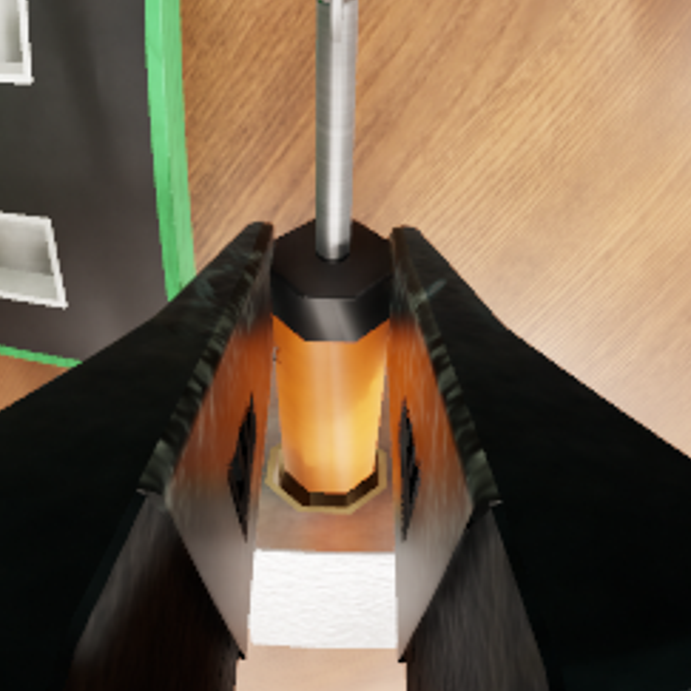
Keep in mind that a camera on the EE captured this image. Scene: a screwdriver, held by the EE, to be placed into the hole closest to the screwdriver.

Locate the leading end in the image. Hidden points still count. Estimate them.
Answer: [329, 458]
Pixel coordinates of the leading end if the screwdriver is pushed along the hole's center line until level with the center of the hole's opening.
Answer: [329, 465]
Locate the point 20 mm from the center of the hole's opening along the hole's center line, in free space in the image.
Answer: [327, 404]
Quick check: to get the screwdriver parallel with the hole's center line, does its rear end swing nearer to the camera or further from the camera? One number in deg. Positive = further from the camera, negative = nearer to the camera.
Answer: +11
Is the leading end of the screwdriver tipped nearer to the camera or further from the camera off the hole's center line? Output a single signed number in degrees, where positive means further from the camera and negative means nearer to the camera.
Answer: +11
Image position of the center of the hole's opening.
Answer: [326, 468]
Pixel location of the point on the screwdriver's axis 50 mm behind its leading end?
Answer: [331, 299]
